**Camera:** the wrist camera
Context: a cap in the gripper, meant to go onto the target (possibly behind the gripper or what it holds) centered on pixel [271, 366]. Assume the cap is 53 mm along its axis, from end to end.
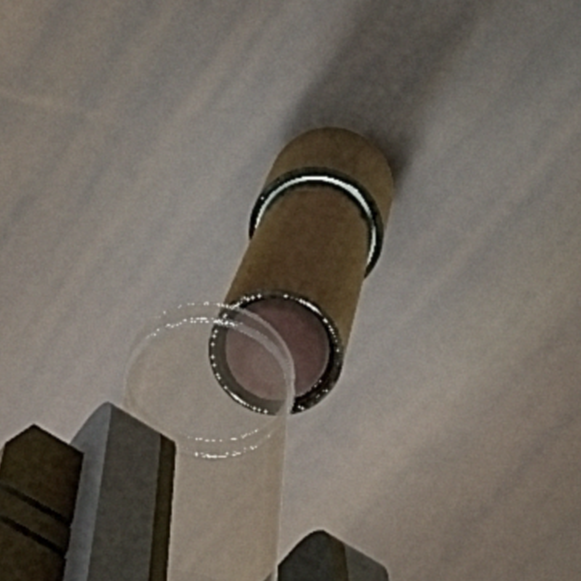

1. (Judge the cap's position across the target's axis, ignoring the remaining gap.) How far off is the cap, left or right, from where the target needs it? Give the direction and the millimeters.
6 mm left

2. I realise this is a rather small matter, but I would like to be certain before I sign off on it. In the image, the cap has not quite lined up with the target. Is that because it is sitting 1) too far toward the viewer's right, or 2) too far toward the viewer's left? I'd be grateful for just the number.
2

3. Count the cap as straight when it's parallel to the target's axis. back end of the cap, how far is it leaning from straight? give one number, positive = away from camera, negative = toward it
+9°

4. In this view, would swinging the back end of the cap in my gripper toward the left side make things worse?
No

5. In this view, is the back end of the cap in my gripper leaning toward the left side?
No
